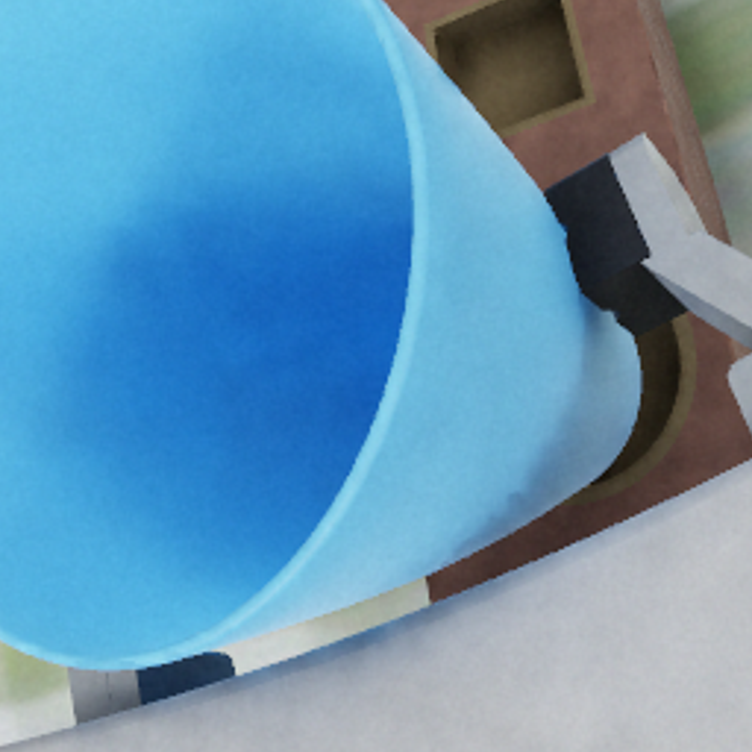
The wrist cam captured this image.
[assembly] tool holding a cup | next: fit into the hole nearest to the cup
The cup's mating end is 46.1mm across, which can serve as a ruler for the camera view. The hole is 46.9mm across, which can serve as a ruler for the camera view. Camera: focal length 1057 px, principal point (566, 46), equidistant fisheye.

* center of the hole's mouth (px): (567, 372)
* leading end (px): (530, 386)
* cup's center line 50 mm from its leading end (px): (391, 351)
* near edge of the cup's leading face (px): (635, 426)
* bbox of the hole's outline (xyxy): [463, 259, 680, 488]
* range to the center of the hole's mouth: 21.2 cm
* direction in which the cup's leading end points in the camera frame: [0.35, 0.38, 0.86]
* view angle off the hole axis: 25°
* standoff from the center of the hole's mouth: 19 mm
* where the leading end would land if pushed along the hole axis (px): (572, 400)

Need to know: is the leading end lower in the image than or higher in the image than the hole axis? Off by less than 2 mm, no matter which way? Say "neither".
lower

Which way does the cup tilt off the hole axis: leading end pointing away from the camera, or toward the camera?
away

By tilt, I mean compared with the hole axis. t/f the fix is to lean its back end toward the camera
false

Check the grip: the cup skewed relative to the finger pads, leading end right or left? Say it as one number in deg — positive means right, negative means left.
0

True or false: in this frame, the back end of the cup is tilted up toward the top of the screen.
False

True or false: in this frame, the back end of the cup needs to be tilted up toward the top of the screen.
True

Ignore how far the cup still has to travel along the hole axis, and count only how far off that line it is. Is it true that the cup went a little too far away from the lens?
No

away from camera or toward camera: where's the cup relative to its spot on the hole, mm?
toward camera, 3 mm
